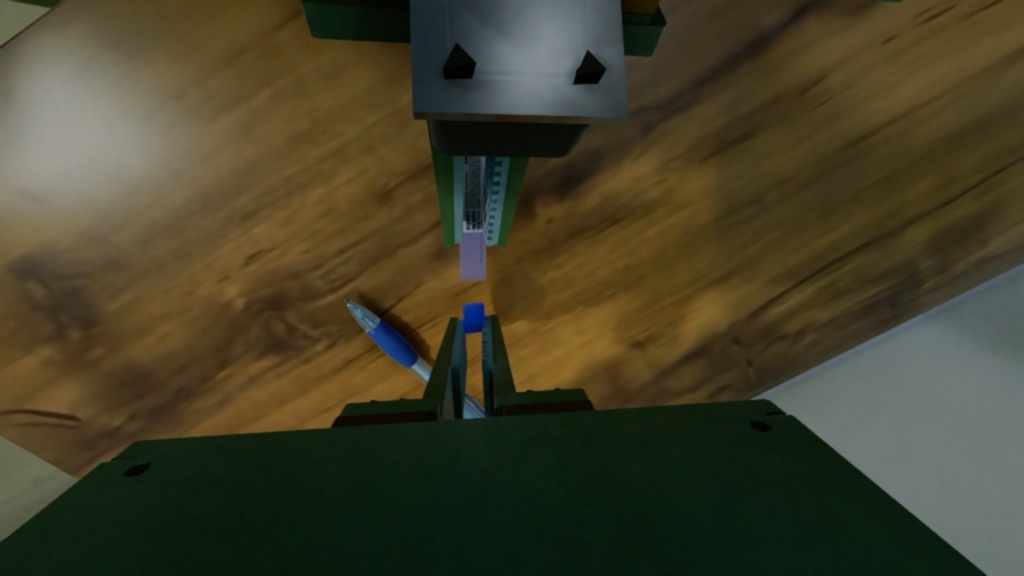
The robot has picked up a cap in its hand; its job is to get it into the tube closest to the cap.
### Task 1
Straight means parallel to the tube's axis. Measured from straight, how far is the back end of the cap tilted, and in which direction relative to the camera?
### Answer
9°, toward the camera
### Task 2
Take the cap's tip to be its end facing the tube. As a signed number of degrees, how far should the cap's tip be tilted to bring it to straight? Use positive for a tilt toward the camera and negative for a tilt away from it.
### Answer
+9°
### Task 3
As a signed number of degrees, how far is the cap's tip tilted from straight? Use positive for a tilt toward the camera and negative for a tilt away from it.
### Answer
-9°
